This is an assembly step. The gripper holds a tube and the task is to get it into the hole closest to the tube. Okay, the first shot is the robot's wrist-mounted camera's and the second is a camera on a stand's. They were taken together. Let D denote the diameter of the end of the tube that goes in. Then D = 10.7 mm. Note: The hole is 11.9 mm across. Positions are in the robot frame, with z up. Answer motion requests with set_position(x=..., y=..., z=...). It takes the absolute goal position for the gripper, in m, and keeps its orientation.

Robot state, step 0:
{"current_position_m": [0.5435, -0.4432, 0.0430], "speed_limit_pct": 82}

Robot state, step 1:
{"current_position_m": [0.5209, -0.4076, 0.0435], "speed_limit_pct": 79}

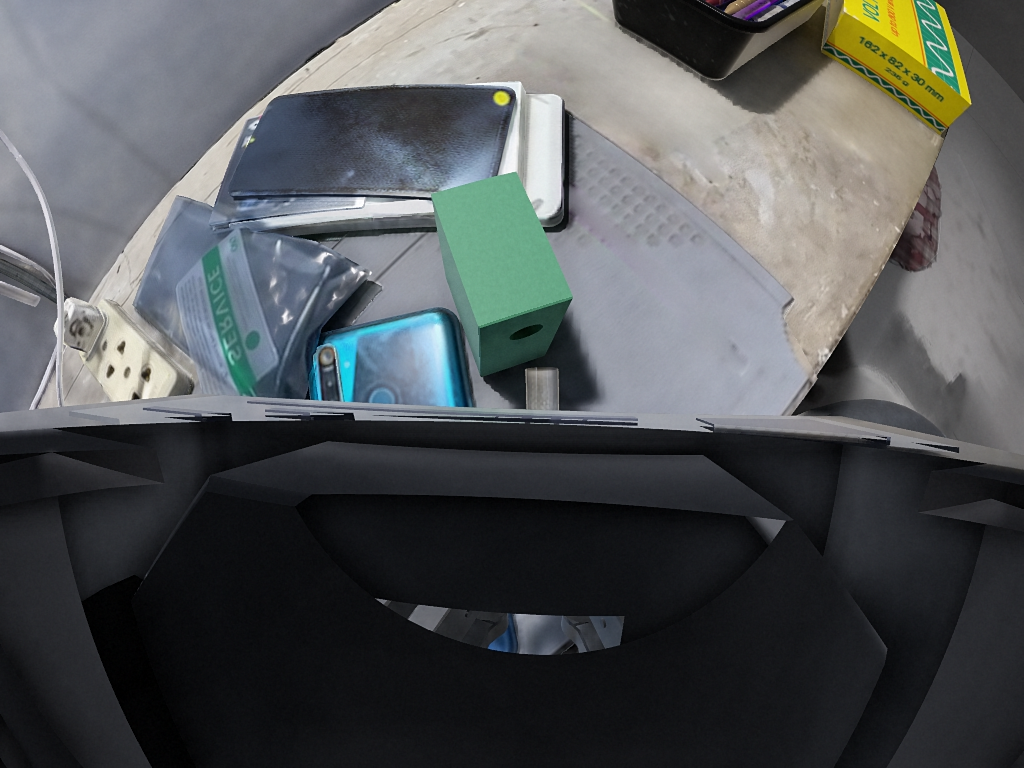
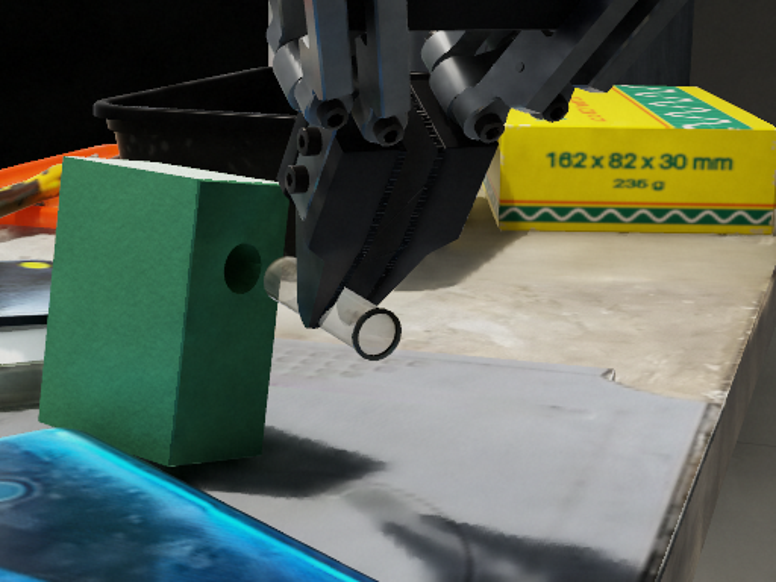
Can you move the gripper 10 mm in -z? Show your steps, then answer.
Now at [0.5209, -0.4076, 0.0435]
Move by [0.0000, 0.0000, -0.0100]
x: 0.5209 + 0.0000 = 0.5209
y: -0.4076 + 0.0000 = -0.4076
z: 0.0435 - 0.0100 = 0.0335
=> set_position(x=0.5209, y=-0.4076, z=0.0335)

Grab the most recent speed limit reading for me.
79%

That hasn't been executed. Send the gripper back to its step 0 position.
set_position(x=0.5435, y=-0.4432, z=0.0430)
